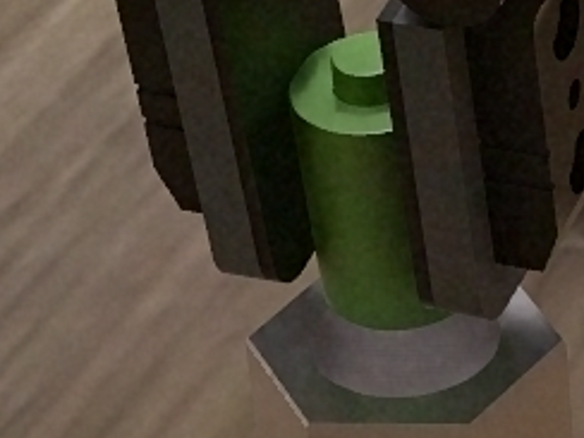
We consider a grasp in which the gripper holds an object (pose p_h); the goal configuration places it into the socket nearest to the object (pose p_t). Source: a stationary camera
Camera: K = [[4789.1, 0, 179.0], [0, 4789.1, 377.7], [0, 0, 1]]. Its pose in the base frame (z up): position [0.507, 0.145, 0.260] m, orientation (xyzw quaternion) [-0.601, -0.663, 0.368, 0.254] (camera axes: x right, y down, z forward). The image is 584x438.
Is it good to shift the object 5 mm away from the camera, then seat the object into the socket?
Not yet. That move goes the wrong way. Tilt the object's rear end 3° right and 3° away from the camera, pivoting on its leading end. Move the object 5 mm toward the camera. Then guide it straight in.

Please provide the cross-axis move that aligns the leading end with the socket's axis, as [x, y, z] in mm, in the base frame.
[4.6, 0.3, 0.0]

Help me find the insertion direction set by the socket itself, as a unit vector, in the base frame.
[0.00, 0.00, -1.00]

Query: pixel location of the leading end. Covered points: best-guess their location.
(403, 279)

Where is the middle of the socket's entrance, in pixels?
(404, 338)

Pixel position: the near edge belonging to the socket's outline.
(410, 396)

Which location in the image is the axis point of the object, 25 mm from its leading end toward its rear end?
(372, 78)

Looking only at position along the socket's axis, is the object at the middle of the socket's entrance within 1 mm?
no

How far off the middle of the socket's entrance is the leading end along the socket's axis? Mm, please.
4 mm

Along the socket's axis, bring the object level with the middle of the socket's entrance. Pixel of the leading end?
(406, 310)
